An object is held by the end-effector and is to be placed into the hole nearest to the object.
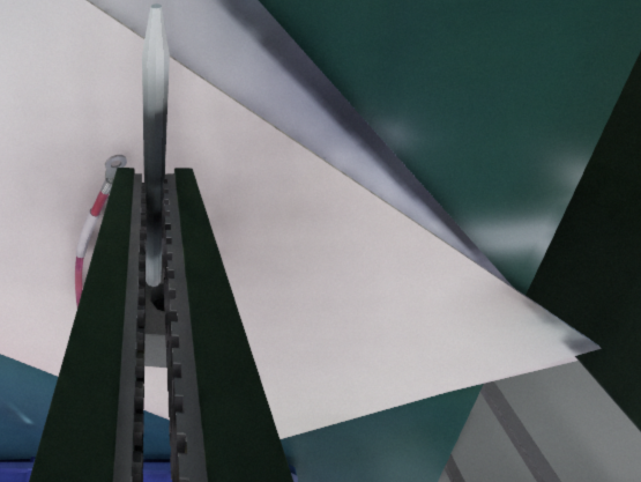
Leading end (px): (153, 280)
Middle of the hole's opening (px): (166, 297)
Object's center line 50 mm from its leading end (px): (154, 192)
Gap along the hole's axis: 9.0 mm
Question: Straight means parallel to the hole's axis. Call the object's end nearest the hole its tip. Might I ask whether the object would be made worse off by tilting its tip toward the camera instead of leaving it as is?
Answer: No
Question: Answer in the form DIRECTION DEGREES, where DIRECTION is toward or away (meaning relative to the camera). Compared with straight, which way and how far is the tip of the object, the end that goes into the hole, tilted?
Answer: away 7
